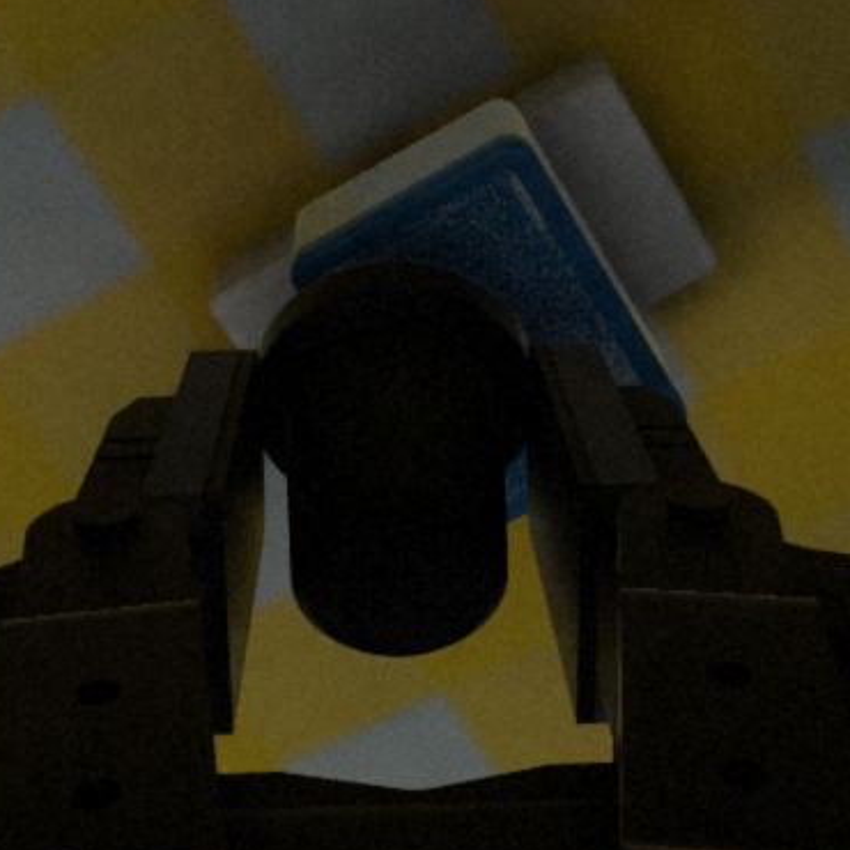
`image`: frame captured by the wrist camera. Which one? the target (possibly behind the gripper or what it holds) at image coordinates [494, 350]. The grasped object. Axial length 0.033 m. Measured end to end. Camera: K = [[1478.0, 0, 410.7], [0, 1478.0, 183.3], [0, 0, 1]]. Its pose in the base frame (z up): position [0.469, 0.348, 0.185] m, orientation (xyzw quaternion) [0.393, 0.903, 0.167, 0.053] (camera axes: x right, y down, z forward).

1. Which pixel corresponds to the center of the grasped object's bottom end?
(394, 372)
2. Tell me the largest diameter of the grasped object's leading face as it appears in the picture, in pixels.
277 px
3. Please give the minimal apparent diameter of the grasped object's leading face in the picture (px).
220 px
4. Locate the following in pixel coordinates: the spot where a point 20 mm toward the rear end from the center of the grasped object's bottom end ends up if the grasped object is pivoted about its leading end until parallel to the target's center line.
(399, 465)
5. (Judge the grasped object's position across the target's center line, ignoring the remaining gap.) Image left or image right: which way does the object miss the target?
Image left
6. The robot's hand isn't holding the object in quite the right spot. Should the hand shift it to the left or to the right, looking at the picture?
It should shift it to the right.
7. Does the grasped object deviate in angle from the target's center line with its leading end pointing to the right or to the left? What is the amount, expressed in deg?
right, 2 degrees
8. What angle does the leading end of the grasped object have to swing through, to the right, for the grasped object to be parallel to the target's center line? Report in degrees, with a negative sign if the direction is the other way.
-2
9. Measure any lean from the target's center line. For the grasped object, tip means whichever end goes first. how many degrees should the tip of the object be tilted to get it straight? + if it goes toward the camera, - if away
-10°
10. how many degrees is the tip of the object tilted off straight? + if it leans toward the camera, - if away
+10°
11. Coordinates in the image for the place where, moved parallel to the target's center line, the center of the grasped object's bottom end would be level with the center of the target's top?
(393, 353)
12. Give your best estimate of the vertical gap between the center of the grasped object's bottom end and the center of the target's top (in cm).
0.45 cm
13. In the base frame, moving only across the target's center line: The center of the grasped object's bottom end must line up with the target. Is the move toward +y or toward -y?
+y
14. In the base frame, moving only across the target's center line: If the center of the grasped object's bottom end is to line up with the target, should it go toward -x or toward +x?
-x
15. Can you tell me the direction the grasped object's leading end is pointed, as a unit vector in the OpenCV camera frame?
[-0.03, -0.50, 0.86]
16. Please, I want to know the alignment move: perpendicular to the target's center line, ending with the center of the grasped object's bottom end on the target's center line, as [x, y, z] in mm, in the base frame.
[-8.1, 8.3, 0.0]
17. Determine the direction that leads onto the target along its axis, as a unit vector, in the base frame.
[0.00, 0.00, -1.00]
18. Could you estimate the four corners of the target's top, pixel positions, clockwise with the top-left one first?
(278, 269), (522, 131), (699, 427), (468, 547)
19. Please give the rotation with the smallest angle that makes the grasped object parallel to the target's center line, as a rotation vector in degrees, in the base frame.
[7, -8, 0]
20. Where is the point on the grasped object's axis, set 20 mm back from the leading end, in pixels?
(397, 493)
